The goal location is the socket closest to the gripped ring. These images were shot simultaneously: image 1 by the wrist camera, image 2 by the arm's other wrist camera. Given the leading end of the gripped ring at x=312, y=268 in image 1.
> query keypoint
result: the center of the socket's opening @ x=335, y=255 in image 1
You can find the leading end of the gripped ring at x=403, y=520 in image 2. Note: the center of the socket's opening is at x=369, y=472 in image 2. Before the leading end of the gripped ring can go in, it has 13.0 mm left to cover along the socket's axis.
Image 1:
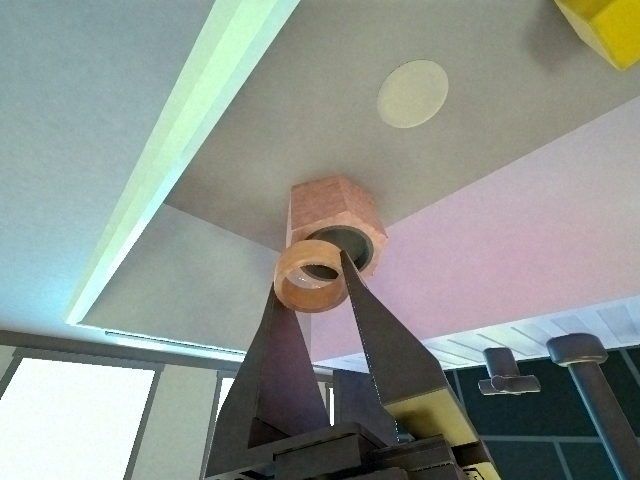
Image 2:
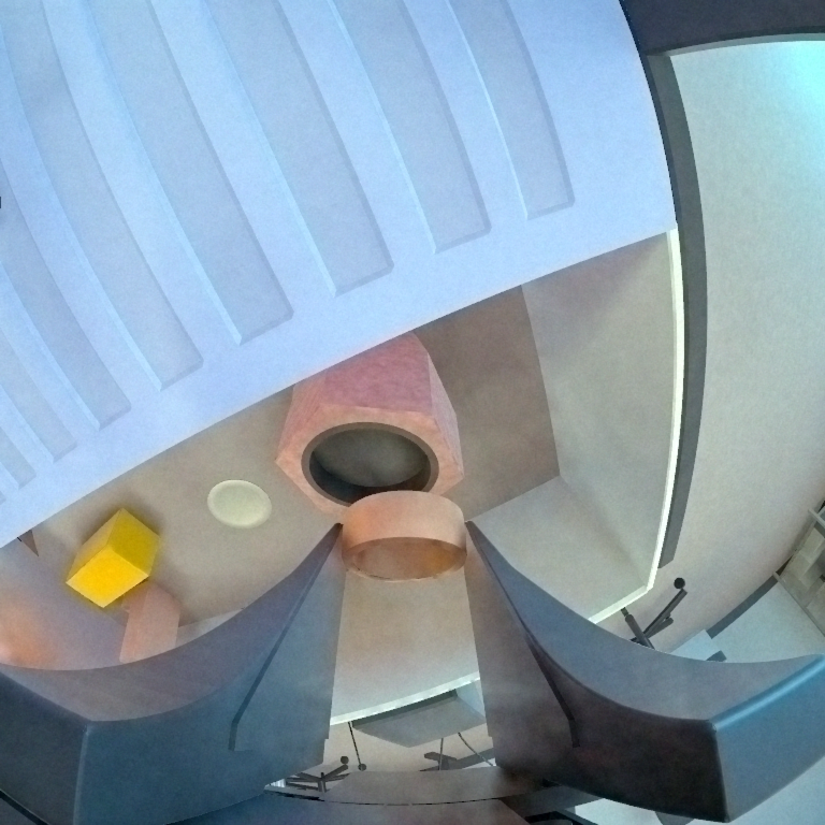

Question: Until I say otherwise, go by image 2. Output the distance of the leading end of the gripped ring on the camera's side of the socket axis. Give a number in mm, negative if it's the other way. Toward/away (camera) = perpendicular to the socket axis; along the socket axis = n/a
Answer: -10.1

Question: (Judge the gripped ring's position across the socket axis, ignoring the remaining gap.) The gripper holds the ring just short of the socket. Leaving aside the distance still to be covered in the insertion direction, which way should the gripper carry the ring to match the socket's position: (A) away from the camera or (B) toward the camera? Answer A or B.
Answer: B

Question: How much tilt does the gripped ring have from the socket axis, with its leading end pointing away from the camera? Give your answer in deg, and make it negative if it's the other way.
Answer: -5
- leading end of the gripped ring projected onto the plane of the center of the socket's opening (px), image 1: x=310, y=252
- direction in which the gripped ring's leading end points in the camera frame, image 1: [-0.05, -0.59, 0.81]
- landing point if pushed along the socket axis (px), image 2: x=403, y=490

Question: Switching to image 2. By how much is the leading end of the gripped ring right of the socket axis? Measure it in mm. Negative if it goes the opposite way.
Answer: 12.1

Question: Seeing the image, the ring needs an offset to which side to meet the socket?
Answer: The left
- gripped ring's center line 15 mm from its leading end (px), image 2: x=404, y=561
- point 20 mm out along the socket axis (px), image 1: x=340, y=280
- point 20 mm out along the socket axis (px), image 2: x=366, y=521
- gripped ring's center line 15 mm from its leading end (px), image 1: x=313, y=287
